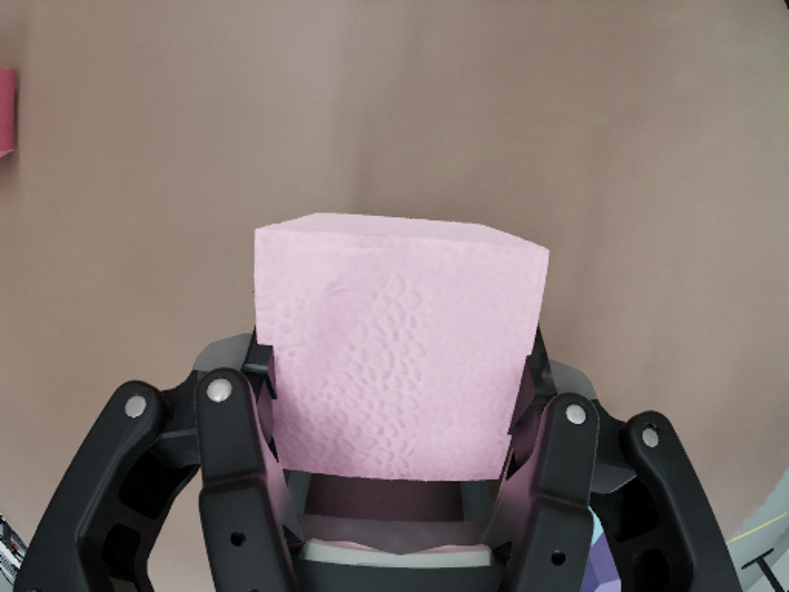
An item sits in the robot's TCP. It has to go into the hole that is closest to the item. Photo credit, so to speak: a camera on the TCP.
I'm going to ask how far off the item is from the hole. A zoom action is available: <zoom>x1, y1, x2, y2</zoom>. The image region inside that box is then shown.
<zoom>190, 132, 650, 592</zoom>
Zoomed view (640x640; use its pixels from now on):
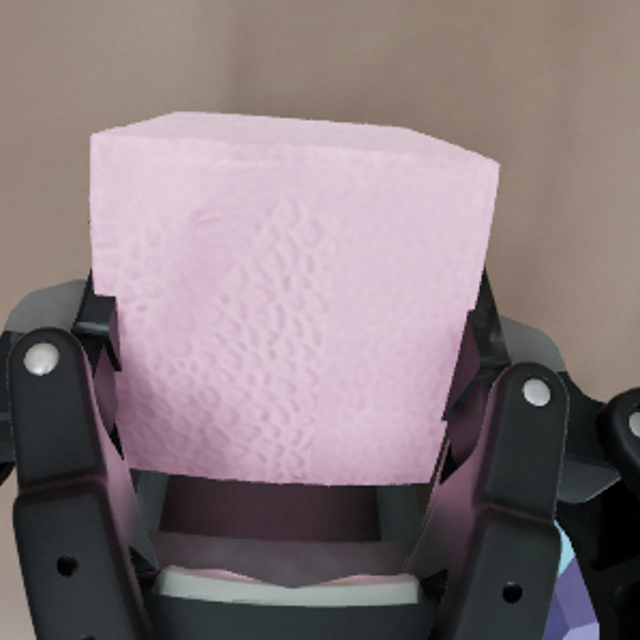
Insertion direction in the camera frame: [-0.08, 0.85, 0.52]
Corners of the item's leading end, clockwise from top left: x=171, y=326, x=379, y=339, x=431, y=486, x=109, y=468
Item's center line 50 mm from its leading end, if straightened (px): x=292, y=205
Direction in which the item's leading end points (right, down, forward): [-0.07, 0.96, 0.26]
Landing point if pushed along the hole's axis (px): x=271, y=417
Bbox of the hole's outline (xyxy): [128, 325, 423, 542]
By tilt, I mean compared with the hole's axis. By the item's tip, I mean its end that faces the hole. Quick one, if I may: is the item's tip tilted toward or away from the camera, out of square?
Toward
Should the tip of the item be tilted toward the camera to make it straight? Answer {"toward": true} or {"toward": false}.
{"toward": false}
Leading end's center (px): x=273, y=394
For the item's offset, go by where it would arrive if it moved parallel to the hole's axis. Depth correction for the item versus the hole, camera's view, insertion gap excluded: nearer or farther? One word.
nearer
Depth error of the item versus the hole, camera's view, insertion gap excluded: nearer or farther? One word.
farther
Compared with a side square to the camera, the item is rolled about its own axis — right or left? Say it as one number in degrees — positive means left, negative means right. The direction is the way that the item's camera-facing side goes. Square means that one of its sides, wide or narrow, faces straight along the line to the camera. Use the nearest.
-1
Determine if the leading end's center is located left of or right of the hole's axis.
Left
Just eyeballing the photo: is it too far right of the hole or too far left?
It's too far left.
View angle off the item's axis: 56 degrees
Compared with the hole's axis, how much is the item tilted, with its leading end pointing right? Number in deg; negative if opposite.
2
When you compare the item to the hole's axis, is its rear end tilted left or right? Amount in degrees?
Left, 2 degrees
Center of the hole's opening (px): x=281, y=423
